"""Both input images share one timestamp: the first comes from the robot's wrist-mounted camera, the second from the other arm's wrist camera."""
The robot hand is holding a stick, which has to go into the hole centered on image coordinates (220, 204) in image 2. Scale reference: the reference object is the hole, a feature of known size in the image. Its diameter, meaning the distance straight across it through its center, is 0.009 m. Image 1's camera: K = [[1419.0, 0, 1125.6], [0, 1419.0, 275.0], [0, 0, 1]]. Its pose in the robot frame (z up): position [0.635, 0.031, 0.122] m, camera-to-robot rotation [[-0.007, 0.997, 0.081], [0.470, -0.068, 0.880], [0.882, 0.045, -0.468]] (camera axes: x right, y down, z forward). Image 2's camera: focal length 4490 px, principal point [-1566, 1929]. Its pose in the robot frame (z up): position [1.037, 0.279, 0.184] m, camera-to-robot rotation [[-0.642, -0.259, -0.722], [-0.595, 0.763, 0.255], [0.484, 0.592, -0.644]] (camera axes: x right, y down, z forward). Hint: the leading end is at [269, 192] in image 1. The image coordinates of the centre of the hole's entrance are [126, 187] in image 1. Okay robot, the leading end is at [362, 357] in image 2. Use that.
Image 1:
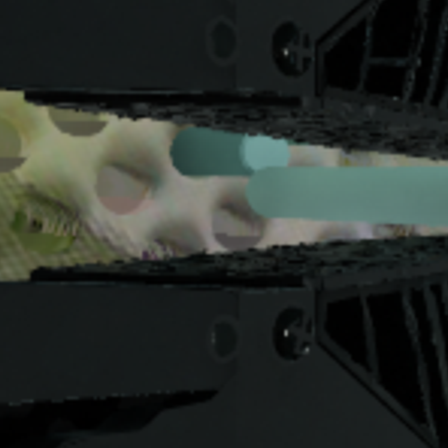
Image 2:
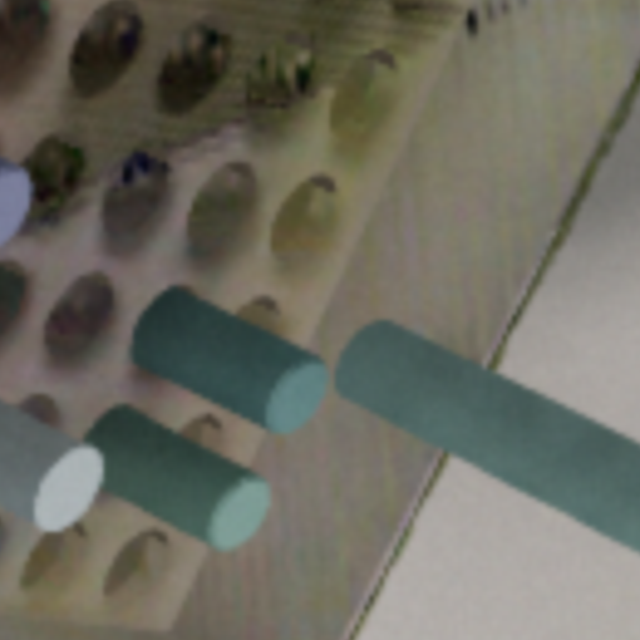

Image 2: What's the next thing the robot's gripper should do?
Shift the stick 6.8 mm up in the image and 2.5 mm away from the camera. Then slide it straight in.
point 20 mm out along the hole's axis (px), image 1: [199, 189]
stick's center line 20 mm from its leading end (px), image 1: [352, 194]
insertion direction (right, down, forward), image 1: [-0.88, -0.04, 0.47]
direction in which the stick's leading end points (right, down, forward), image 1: [-0.89, -0.04, 0.45]
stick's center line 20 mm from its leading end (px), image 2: [521, 438]
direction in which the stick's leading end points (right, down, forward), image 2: [-0.47, -0.60, 0.64]
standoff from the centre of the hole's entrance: 25.7 mm
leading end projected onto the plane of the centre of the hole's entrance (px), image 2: [169, 264]
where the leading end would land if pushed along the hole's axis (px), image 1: [174, 189]
